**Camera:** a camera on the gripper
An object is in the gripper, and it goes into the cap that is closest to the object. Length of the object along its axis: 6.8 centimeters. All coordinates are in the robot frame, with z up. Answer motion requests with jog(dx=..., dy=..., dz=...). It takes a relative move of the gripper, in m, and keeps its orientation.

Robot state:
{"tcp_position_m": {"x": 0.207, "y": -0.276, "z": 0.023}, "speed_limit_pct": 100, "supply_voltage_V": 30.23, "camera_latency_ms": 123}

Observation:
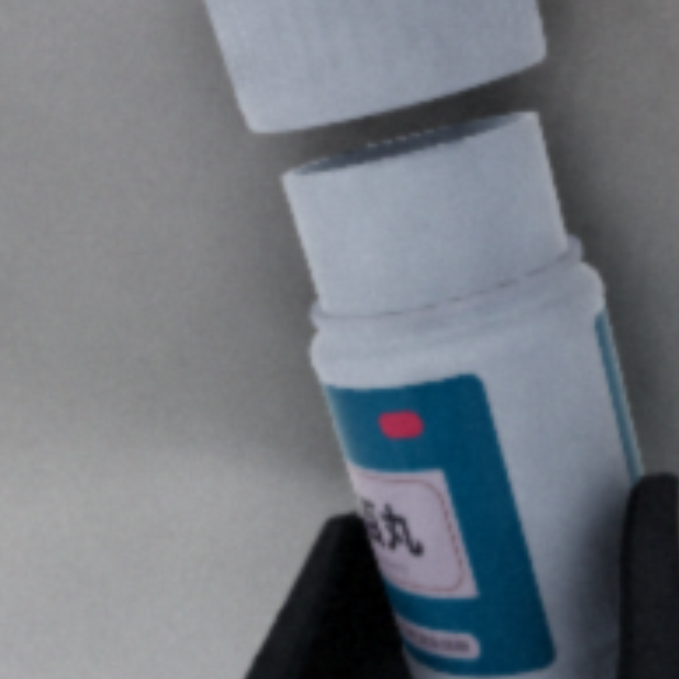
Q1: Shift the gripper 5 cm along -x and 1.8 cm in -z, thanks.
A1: jog(dx=-0.050, dy=0.000, dz=-0.018)
